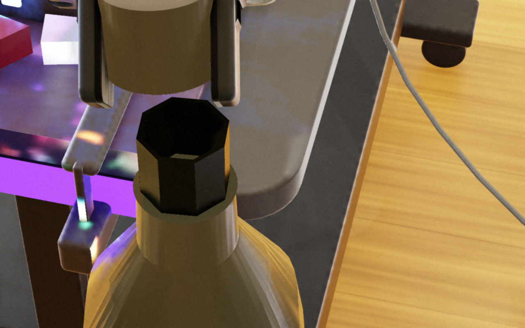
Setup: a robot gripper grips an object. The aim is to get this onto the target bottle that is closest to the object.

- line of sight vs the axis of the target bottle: 44°
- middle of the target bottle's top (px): [183, 129]
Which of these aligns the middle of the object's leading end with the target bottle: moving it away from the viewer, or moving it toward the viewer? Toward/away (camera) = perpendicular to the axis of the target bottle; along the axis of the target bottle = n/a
toward
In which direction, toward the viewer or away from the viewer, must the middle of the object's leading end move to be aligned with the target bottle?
toward
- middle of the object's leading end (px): [163, 66]
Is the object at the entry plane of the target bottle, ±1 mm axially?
no
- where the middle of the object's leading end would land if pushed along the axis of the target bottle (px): [165, 106]
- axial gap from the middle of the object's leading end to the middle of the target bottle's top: 15.7 mm
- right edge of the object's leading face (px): [221, 62]
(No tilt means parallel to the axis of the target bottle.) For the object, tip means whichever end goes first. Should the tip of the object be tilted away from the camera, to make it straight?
Yes
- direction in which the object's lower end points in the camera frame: [0.04, 0.83, 0.55]
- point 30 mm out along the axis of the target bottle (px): [179, 50]
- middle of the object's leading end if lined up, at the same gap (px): [181, 89]
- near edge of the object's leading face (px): [164, 96]
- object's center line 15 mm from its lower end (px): [159, 18]
